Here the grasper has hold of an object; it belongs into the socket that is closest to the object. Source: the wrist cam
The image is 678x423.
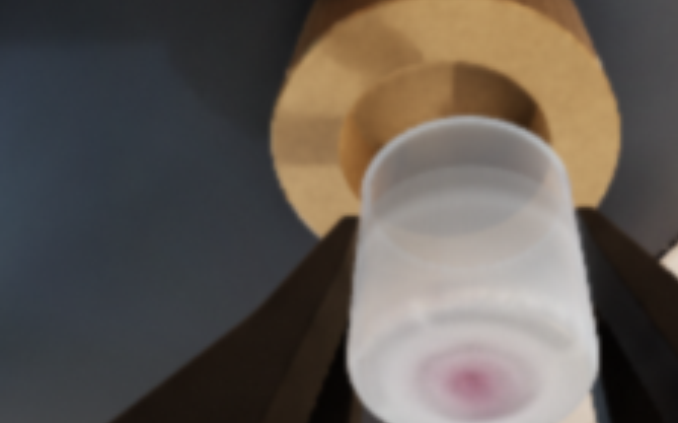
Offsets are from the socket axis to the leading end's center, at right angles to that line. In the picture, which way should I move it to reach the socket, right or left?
left

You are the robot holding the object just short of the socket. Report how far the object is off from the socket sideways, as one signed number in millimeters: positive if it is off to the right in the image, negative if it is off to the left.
+3.2 mm

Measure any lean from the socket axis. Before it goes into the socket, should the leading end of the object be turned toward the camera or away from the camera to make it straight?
away

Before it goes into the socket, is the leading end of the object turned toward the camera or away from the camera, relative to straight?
toward

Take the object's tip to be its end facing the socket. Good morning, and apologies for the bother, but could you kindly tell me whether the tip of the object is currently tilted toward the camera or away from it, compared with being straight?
Toward
